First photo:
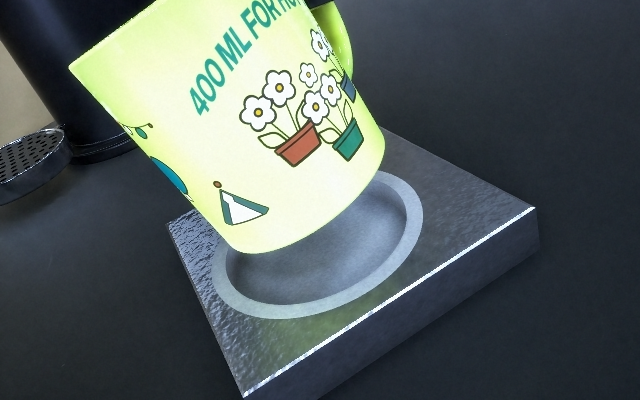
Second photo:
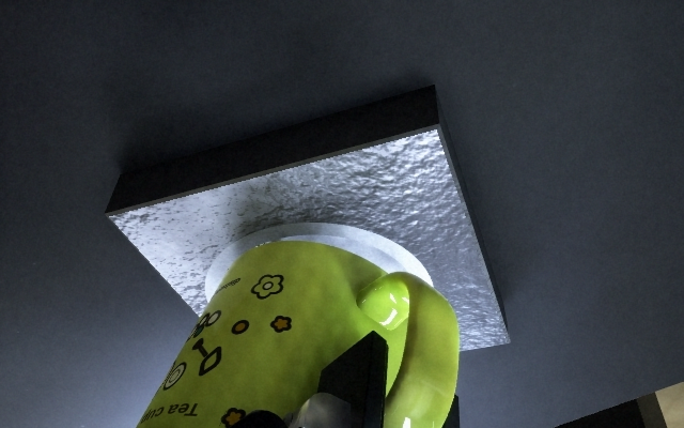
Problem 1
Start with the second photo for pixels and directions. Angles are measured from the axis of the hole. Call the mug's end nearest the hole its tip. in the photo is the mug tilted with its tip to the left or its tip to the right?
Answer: right
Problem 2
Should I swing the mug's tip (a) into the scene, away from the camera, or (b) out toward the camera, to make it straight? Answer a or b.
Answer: b
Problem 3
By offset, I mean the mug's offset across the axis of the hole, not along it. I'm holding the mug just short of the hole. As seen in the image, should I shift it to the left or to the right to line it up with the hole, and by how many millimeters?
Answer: To the left, 1.7 mm
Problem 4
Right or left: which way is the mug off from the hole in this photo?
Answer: It's off to the right.
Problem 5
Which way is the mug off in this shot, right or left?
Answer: It's off to the right.
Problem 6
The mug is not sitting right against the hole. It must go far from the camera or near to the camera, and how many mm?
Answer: Far from the camera, by 12.8 mm.
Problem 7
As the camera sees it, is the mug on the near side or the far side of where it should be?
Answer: the near side
